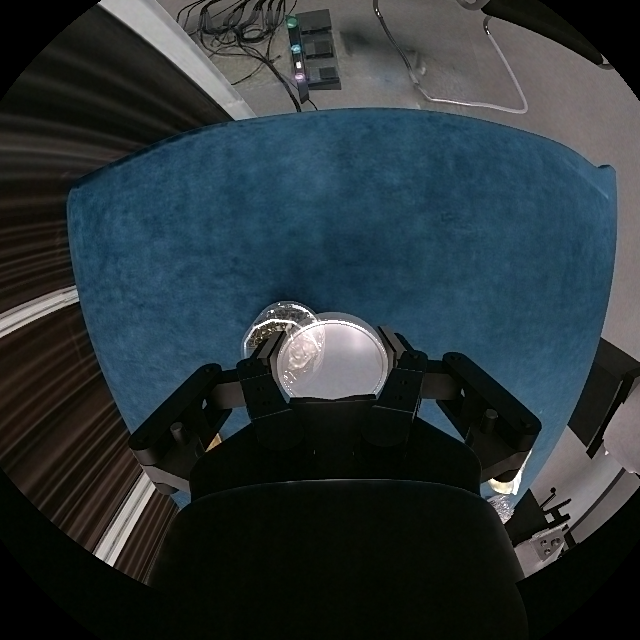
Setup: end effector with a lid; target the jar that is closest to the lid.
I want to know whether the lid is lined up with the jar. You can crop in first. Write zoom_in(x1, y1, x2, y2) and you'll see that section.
zoom_in(210, 210, 470, 470)
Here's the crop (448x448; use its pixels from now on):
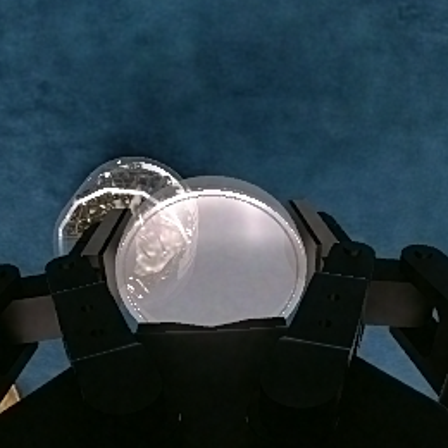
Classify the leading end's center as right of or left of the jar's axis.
Right
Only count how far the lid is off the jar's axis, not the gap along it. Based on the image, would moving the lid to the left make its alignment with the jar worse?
No
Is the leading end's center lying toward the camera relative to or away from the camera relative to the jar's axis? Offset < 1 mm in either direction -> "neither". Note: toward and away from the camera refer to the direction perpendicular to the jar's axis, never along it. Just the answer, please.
Toward
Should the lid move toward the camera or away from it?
away
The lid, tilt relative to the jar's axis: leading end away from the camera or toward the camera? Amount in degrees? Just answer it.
0°
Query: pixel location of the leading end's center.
(210, 262)
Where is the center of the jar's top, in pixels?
(122, 251)
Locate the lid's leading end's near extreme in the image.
(232, 177)
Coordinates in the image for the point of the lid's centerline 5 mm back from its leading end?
(210, 271)
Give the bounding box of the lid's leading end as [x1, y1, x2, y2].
[119, 175, 301, 334]
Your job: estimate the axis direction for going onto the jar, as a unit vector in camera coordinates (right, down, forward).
[0.04, -0.35, 0.94]
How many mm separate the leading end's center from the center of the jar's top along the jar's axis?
23.4 mm
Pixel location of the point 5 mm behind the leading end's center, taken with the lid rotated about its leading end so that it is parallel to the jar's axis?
(210, 271)
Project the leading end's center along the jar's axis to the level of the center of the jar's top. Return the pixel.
(210, 230)
